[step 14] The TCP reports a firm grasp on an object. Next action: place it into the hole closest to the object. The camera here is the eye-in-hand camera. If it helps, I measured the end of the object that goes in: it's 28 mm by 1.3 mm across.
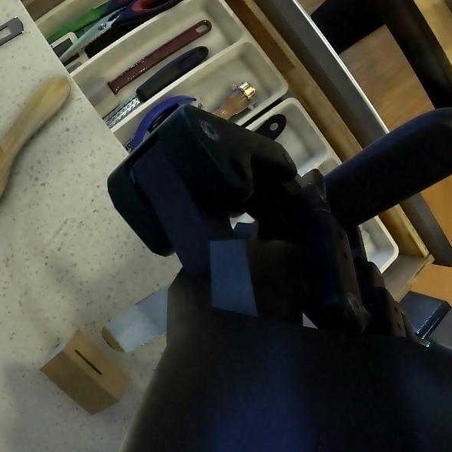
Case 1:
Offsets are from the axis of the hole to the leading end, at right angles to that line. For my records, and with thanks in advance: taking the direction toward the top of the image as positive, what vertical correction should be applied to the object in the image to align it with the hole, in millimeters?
-3 mm
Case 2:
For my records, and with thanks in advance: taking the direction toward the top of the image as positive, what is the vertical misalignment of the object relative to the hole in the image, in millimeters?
+3 mm
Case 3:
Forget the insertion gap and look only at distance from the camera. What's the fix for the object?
Move it toward the camera.
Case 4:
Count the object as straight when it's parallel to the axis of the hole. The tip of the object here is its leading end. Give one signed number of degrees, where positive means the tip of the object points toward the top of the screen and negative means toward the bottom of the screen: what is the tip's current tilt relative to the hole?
2
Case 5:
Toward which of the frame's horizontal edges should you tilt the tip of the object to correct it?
Toward the bottom edge
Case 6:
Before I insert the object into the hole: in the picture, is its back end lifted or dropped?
Dropped
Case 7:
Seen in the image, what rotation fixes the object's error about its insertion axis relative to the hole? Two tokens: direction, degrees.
anticlockwise 4
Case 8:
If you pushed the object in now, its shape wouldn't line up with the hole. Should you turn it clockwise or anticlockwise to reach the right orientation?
Turn it anticlockwise.
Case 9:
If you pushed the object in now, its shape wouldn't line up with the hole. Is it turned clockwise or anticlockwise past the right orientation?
It's turned clockwise past it.
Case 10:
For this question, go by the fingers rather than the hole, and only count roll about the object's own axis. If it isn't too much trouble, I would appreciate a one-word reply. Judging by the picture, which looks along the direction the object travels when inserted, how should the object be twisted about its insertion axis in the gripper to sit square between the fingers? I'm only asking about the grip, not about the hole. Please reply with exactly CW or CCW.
CCW
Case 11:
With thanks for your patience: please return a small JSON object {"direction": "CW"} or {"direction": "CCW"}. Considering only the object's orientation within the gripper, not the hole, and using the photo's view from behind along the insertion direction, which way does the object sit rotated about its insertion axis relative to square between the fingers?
{"direction": "CW"}
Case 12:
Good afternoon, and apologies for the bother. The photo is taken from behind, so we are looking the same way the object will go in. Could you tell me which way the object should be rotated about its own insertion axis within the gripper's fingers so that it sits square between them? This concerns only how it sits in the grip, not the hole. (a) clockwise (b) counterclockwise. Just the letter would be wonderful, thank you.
b
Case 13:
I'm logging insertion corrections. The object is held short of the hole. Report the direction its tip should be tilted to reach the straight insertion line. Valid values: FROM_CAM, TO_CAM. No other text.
TO_CAM
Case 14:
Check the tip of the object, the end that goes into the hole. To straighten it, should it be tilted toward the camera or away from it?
Toward the camera
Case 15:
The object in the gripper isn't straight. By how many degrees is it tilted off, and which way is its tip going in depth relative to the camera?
7°, tip away from the camera
